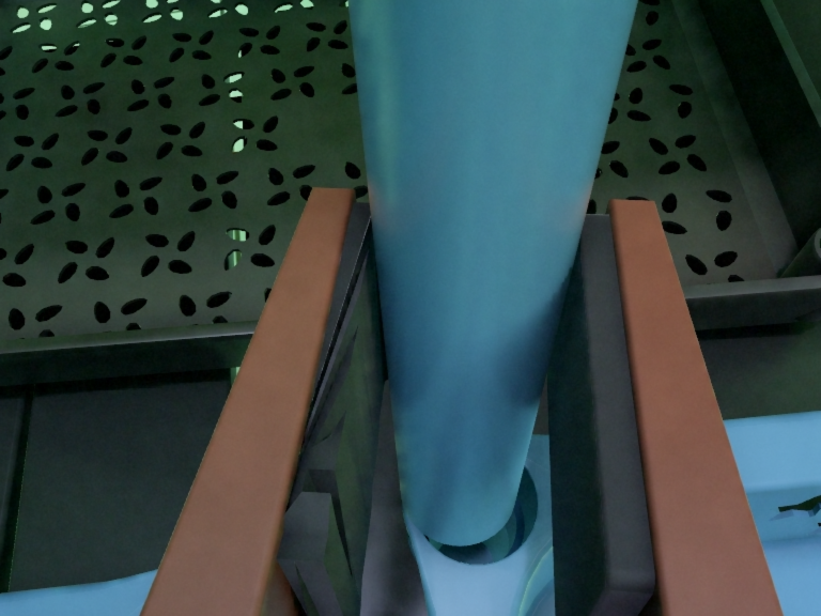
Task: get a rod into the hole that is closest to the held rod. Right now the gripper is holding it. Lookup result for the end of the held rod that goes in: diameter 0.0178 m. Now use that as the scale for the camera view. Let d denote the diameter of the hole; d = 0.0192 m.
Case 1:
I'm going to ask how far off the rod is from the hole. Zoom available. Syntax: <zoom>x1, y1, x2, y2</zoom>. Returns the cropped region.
<zoom>270, 200, 680, 610</zoom>
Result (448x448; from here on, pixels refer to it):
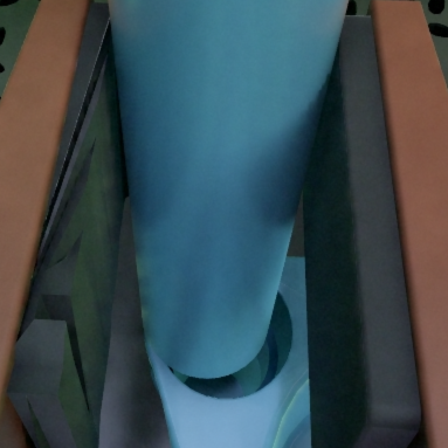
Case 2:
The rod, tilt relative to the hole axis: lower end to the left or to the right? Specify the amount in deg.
1° left
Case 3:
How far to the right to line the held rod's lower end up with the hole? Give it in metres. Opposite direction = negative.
0.003
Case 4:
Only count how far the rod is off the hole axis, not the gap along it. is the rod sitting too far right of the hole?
no
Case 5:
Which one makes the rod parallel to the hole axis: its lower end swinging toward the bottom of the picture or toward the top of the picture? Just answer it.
Up
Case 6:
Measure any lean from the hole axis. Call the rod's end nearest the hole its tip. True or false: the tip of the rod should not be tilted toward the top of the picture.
False
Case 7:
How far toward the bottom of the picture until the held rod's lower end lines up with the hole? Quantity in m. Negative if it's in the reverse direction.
0.000
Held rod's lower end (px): (204, 321)
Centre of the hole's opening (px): (224, 327)
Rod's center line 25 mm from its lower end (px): (211, 224)
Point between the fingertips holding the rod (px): (222, 98)
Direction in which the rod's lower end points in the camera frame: [0.02, 0.65, 0.76]
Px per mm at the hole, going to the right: 6.9
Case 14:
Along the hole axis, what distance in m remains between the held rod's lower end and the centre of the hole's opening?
Can't tell exactly when looking along the axis: probably 0.000 to 0.011 m. A side view would help.
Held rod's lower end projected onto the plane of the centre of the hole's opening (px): (204, 326)
